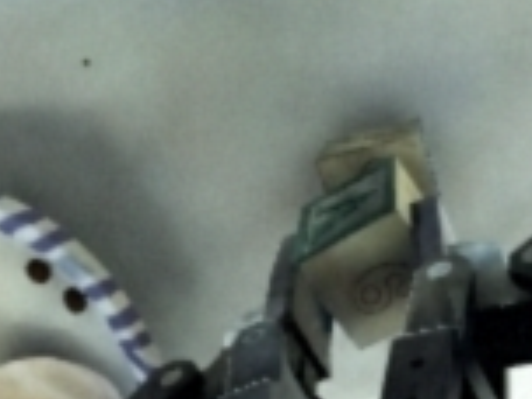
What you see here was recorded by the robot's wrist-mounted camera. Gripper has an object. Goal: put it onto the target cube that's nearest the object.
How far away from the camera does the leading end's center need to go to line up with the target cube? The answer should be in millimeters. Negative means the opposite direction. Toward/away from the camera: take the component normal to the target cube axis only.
-5.8

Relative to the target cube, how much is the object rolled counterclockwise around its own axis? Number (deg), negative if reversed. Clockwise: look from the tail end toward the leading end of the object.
+16

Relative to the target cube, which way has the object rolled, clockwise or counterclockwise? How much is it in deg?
Counterclockwise, 16 degrees

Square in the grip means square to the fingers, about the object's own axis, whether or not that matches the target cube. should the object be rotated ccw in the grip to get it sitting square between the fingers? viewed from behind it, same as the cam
no

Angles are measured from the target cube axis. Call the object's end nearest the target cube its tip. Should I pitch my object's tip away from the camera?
Yes.

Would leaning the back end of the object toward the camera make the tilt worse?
No

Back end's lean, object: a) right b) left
a

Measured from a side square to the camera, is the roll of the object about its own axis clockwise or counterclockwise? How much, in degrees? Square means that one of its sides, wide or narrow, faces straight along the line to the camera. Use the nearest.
Counterclockwise, 34 degrees
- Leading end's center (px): (377, 223)
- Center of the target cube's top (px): (382, 197)
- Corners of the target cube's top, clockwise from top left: (314, 159), (421, 131), (448, 235), (344, 261)
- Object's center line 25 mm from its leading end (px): (374, 273)
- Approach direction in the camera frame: [0.05, -0.22, 0.98]
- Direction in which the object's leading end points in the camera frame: [0.02, -0.41, 0.91]

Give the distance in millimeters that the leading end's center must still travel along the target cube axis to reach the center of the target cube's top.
Hard to tell at this size: roughly 0 to 18 mm. A closer look would settle it.
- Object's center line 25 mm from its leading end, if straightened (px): (371, 254)
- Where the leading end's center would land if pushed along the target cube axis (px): (378, 217)
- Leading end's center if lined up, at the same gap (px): (381, 203)
